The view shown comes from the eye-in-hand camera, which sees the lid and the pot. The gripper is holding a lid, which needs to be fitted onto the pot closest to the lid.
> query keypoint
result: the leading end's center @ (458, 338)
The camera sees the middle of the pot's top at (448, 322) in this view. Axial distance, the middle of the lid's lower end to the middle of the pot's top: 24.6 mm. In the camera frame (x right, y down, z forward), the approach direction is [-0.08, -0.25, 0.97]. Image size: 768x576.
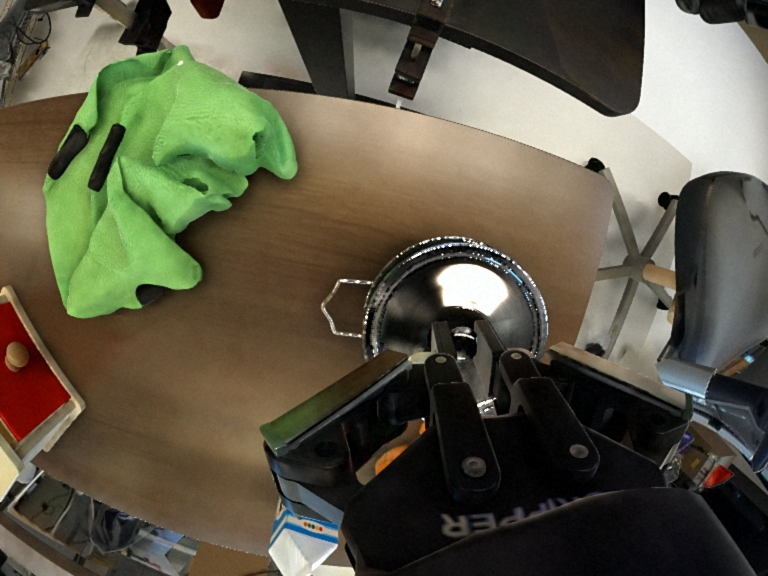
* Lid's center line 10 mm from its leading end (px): (461, 343)
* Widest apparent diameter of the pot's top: 169 px
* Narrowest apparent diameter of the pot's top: 153 px
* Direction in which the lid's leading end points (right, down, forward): [0.05, -0.13, 0.99]
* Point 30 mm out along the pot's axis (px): (463, 343)
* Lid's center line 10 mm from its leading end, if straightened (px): (463, 346)
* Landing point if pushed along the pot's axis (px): (446, 321)
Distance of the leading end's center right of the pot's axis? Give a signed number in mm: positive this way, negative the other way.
-1.4
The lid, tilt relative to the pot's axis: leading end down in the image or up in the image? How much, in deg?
Down, 7°
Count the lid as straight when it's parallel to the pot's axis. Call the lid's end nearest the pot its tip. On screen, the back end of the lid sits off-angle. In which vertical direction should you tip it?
Down
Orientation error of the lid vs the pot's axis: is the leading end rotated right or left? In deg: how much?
Right, 7°
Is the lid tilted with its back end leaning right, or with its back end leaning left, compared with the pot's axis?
Left
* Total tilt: 10°
